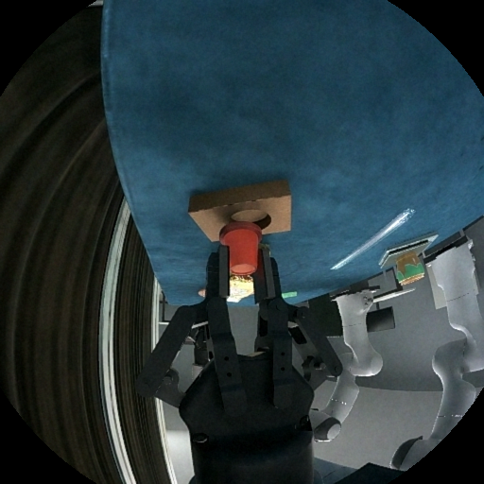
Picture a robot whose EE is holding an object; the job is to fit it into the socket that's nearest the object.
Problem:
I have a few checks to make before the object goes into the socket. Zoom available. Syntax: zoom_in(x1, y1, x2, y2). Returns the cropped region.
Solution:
zoom_in(180, 180, 300, 300)
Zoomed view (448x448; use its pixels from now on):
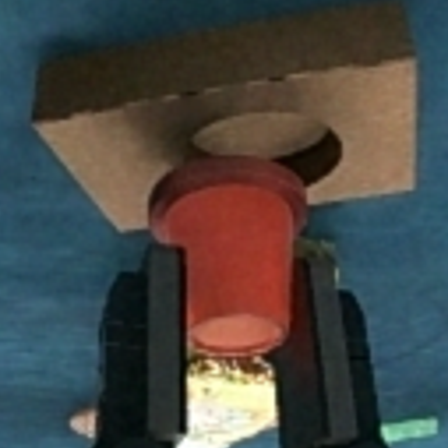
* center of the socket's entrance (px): [262, 158]
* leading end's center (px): [227, 201]
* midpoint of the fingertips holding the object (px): [231, 302]
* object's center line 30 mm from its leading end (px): [235, 333]
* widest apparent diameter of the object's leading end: 159 px
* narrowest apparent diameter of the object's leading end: 89 px
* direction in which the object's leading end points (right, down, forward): [-0.06, -0.85, 0.52]
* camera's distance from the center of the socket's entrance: 16.0 cm
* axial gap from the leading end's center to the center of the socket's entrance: 11.8 mm
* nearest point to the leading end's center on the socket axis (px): [266, 205]
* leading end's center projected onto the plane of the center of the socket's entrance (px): [224, 153]

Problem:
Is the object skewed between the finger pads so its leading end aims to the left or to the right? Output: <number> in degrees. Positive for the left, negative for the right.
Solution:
0

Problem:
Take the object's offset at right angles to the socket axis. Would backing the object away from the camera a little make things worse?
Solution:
No

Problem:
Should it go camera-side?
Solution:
No.

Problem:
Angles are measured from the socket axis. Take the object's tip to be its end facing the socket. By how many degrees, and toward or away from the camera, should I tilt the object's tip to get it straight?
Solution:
6 degrees, toward the camera.

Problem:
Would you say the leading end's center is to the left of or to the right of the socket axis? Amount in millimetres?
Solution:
left, 8.2 mm

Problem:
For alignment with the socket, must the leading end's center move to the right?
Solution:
yes
